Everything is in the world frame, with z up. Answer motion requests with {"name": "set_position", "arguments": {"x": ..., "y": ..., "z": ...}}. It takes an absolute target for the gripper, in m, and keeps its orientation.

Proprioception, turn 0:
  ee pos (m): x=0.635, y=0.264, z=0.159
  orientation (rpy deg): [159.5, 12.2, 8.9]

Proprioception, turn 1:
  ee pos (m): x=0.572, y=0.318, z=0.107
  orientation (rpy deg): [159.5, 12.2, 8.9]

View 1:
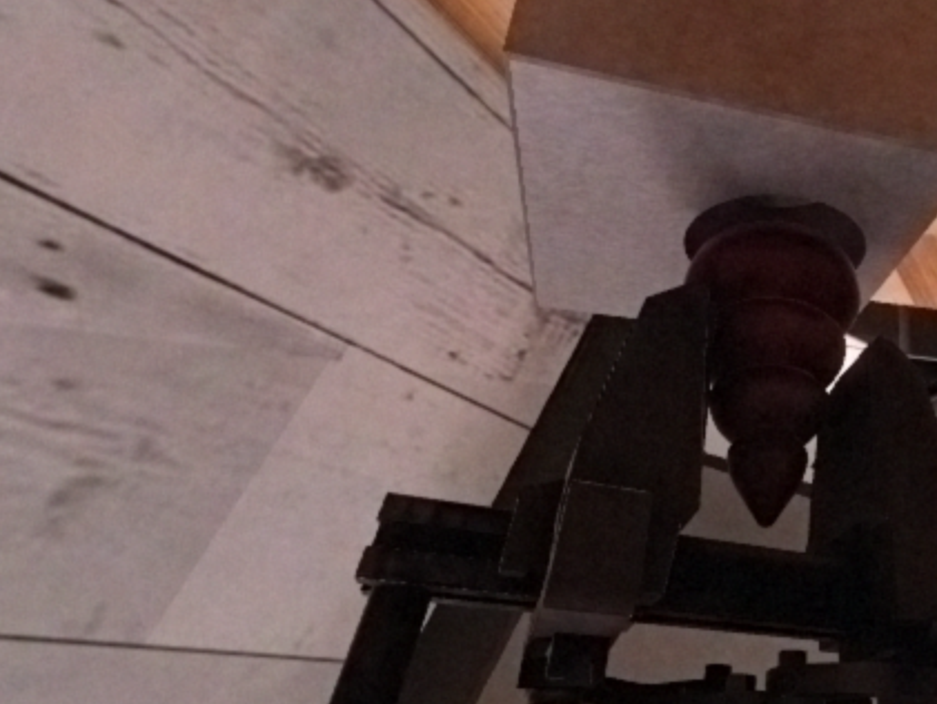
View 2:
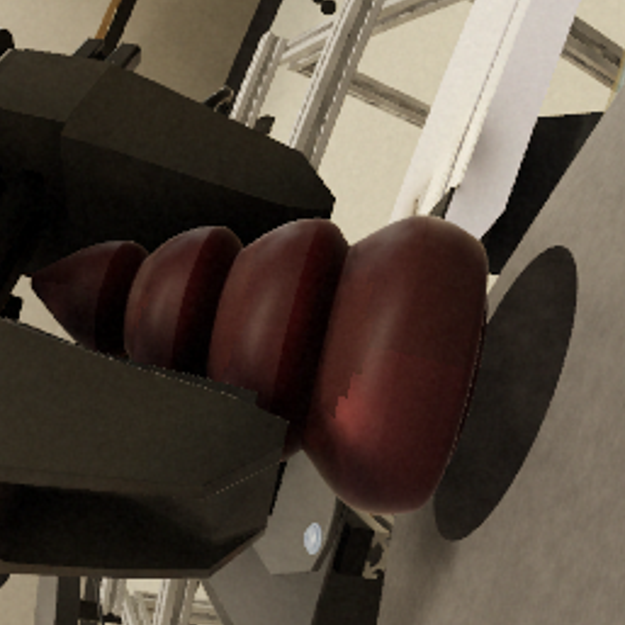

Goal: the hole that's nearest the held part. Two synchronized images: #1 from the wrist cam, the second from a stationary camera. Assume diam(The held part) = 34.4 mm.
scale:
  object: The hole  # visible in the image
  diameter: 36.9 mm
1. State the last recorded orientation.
[159.5, 12.2, 8.9]
